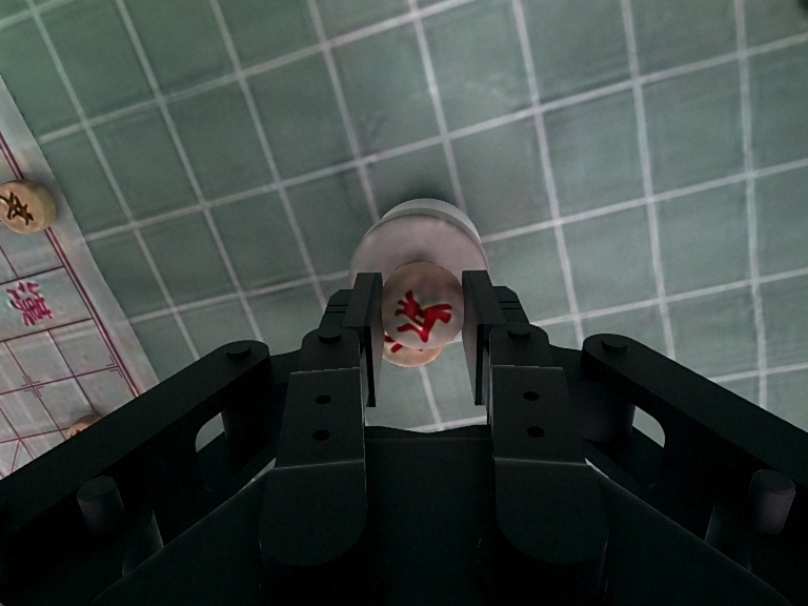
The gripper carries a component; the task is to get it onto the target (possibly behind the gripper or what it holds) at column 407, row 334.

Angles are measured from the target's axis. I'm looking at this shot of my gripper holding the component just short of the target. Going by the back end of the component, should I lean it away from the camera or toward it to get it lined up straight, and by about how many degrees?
Toward the camera, 5°
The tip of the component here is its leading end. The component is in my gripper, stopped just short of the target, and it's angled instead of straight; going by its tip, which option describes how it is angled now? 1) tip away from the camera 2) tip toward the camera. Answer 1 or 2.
2
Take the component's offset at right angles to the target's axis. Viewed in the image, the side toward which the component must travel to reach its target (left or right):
Left
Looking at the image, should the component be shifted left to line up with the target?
Yes
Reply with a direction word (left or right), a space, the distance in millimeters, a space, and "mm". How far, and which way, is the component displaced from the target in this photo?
right 2.0 mm
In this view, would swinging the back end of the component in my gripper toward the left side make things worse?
No
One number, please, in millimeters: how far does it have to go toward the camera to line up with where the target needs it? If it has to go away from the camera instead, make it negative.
-15.7 mm
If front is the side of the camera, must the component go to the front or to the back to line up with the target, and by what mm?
To the back, 15.7 mm.
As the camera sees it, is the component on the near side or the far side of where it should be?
the near side
